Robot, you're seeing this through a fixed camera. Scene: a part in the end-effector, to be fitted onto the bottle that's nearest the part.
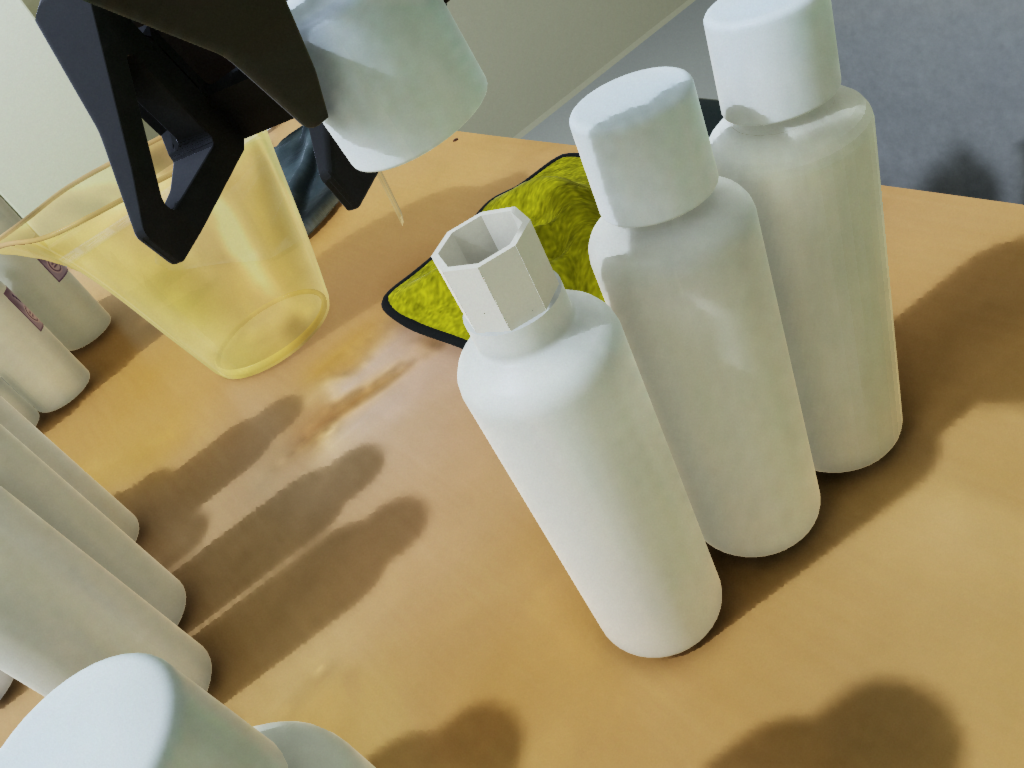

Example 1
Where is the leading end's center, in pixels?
(418, 122)

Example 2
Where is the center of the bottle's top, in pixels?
(479, 237)

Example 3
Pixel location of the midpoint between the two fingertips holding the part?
(360, 36)

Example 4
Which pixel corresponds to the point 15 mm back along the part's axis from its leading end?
(365, 35)

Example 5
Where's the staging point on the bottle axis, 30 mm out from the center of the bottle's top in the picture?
(405, 86)

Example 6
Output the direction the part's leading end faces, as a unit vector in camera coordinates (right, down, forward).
[0.45, 0.63, 0.63]

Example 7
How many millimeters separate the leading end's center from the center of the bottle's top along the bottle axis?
25.8 mm

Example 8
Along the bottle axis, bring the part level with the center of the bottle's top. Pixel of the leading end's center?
(483, 252)

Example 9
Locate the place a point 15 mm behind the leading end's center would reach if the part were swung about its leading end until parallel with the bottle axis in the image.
(373, 30)

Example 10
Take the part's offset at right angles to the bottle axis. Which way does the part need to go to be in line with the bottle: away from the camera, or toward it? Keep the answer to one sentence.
It needs to go away from the camera.

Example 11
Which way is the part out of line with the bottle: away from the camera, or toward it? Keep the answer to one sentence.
It is out of line toward the camera.

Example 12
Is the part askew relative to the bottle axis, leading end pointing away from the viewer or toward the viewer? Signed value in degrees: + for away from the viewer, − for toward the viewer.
2

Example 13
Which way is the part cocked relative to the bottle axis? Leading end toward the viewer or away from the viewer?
away
